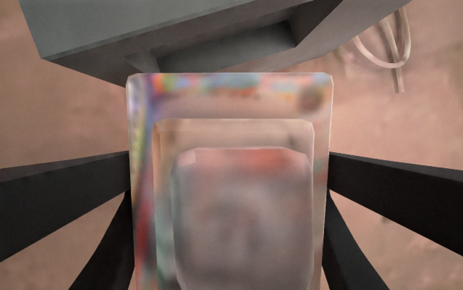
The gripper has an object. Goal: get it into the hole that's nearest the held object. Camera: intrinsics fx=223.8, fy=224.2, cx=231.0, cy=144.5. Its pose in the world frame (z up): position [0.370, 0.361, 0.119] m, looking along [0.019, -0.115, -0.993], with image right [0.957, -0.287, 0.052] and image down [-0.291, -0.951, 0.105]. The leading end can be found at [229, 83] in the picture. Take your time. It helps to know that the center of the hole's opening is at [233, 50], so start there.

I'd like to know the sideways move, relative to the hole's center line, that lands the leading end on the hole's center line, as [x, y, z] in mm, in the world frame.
[3.9, 0.0, 4.2]
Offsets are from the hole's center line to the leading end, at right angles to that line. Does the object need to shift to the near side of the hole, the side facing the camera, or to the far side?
near
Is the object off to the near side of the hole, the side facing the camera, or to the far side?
far
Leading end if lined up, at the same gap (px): [241, 77]
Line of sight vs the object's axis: 81.5°
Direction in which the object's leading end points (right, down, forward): [-0.02, -0.99, -0.12]
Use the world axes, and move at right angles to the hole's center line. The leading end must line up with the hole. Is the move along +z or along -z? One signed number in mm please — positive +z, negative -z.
4
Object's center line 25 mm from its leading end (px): [230, 155]
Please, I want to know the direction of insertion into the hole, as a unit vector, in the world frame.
[0.00, 1.00, 0.00]
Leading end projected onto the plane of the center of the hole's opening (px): [221, 58]
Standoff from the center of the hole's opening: 9 mm
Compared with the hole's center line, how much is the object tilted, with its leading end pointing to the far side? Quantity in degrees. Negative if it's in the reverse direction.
1.0
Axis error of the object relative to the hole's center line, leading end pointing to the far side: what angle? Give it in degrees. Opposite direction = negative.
1.0
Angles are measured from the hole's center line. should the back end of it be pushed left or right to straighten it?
right
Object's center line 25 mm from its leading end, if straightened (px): [249, 152]
